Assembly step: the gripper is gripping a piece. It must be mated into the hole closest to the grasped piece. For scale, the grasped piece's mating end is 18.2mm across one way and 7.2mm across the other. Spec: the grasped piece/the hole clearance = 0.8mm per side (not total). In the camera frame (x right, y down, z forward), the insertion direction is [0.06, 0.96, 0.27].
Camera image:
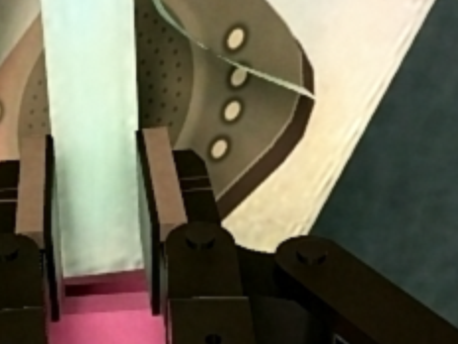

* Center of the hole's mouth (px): (106, 288)
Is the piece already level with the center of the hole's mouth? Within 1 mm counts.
No
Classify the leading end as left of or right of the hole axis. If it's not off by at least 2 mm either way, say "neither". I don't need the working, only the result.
neither
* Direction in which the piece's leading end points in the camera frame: [0.07, 0.93, 0.37]
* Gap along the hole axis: 6.9 mm
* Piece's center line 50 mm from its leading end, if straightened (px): (88, 42)
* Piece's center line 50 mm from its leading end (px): (87, 44)
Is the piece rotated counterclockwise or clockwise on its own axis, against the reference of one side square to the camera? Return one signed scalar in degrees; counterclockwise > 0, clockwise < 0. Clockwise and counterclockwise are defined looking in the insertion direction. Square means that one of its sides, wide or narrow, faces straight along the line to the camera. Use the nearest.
1.9
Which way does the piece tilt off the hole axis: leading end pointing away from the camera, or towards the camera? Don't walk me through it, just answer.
Away
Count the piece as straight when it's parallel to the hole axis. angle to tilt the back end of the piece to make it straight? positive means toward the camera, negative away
-5.8°
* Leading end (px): (102, 269)
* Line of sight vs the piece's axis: 67.0 degrees
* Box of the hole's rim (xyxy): [64, 279, 150, 297]
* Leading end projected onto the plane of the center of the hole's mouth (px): (104, 298)
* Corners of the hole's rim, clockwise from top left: (64, 285), (146, 279), (150, 291), (64, 297)
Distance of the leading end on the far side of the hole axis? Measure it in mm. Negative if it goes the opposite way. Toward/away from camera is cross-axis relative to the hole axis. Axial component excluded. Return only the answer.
-7.2
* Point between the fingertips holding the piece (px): (96, 186)
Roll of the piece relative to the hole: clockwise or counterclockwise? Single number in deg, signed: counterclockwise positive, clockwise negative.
0.5
